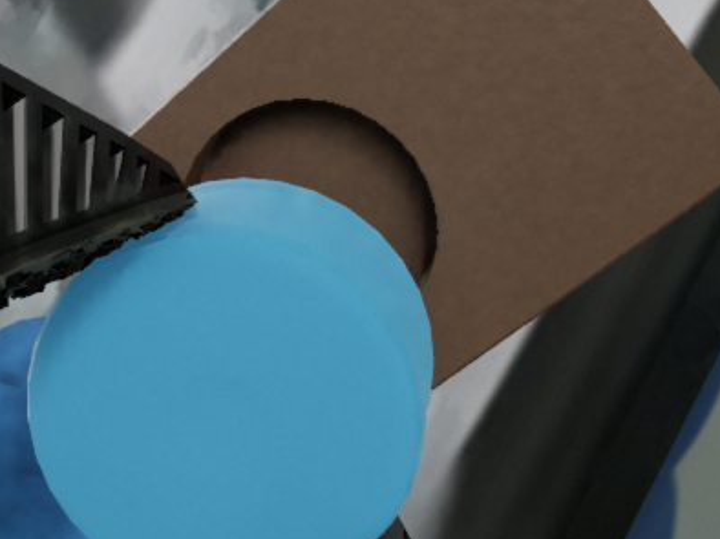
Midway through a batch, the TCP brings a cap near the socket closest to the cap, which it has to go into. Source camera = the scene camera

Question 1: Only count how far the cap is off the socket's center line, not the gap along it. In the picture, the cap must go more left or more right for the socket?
More left

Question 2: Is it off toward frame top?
Yes

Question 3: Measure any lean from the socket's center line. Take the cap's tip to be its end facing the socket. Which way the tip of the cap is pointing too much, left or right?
It points too much to the left.

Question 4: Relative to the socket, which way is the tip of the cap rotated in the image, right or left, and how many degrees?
Left, 4 degrees

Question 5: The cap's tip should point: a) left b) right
b

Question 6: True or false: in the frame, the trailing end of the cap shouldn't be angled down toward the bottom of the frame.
False

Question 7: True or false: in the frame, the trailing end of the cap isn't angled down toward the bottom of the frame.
True

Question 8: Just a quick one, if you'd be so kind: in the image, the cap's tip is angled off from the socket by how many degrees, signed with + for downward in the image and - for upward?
+3°
